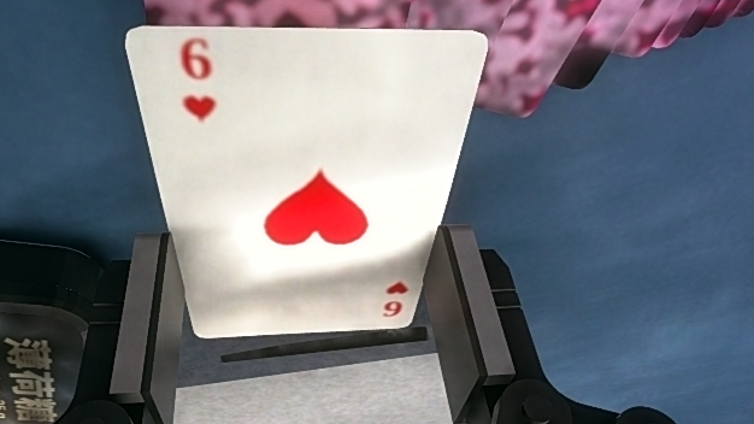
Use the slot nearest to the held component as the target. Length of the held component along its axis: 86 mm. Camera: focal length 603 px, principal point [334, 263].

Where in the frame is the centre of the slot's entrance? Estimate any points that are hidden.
[323, 344]
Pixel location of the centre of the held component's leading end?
[304, 332]
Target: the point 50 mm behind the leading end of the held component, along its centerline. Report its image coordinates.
[307, 198]
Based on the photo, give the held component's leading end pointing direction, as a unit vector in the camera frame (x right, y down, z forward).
[-0.05, 0.63, 0.78]
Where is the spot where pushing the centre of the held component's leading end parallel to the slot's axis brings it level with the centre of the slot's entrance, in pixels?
[312, 365]
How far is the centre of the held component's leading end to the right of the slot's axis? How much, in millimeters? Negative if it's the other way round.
-4.3
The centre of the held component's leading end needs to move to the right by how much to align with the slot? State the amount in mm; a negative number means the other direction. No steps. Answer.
4.3
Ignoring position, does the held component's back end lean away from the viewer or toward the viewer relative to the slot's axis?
Toward
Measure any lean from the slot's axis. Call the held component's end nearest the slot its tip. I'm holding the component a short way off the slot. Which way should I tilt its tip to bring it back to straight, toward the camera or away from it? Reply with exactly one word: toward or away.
toward
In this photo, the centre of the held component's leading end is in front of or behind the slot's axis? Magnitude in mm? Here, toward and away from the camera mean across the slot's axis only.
In front, 6.1 mm
